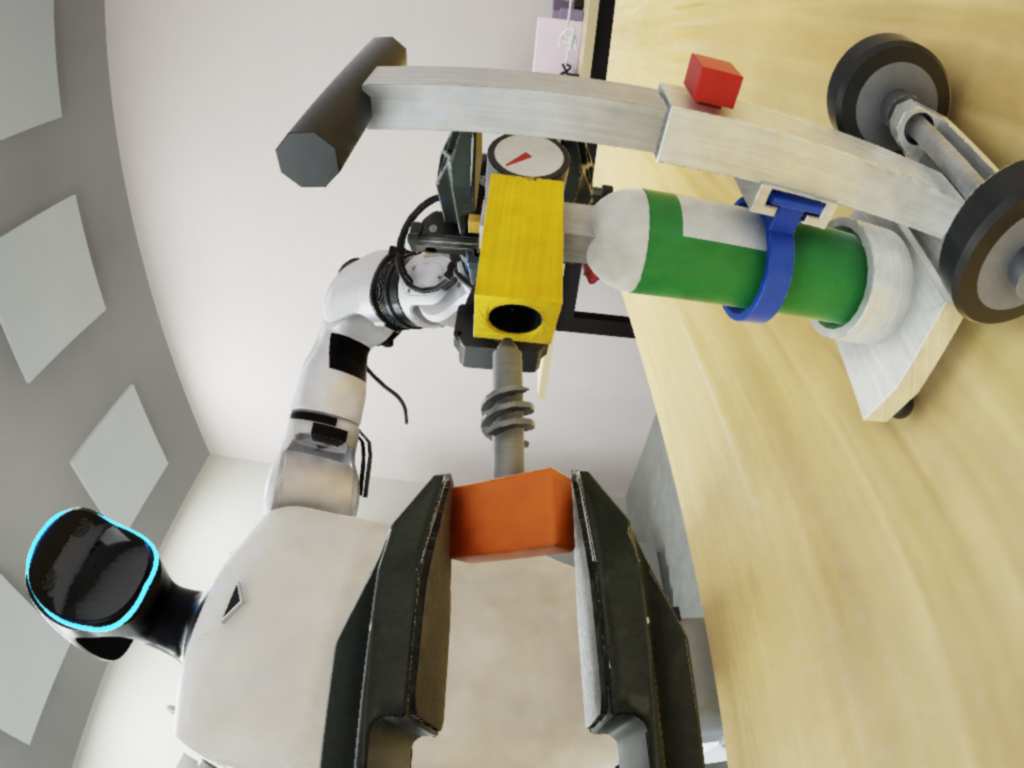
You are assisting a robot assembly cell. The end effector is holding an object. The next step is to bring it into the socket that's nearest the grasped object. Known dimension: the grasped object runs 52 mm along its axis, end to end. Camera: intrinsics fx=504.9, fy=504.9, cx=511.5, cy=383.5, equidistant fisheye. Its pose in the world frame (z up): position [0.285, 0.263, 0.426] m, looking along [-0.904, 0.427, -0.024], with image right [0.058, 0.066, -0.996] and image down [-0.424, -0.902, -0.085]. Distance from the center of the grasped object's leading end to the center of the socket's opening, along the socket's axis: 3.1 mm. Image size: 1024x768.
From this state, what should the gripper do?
Tilt the object's rear end 4° left and 4° to the far side, pivoting on its leading end. Shift the object 3.8 mm to the near side. Then guide it straight in.
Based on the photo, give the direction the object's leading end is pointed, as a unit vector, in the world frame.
[-0.07, 0.99, 0.07]
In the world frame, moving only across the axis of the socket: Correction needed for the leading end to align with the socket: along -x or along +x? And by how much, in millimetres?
3.9 mm +x
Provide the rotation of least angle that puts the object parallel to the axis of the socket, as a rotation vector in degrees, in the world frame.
[-4, 0, -4]
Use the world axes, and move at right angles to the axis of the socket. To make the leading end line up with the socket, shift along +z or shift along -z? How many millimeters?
1.4 mm -z
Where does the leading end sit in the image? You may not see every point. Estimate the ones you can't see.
(507,339)
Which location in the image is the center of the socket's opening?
(514,320)
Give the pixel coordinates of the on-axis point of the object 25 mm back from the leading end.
(507,434)
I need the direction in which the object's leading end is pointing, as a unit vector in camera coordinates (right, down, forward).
[-0.01, -0.87, 0.49]
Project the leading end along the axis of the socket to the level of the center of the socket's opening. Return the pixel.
(508,328)
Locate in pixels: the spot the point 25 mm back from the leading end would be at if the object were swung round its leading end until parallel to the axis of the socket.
(500,436)
